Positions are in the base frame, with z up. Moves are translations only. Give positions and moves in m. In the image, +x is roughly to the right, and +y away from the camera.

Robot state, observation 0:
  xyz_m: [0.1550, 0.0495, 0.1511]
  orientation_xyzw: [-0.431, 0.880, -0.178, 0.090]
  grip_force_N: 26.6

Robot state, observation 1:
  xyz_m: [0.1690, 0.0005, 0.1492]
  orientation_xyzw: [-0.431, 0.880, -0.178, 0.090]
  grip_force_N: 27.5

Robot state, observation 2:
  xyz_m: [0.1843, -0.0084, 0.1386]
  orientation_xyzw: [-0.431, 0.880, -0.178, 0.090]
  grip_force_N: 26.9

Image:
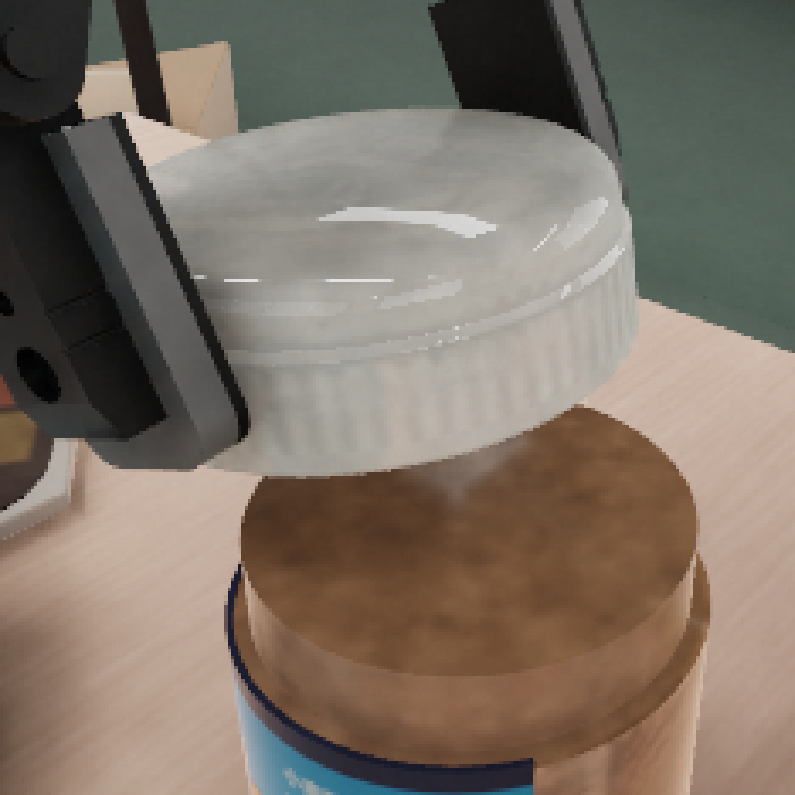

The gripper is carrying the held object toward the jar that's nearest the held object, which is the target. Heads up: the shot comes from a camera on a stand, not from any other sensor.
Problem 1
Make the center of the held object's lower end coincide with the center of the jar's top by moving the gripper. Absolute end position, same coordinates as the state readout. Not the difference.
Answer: [0.1966, -0.0230, 0.1197]
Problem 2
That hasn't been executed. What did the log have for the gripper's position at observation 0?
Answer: [0.1550, 0.0495, 0.1511]
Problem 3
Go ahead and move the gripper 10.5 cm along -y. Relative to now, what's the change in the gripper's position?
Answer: [0.0000, -0.1050, 0.0000]
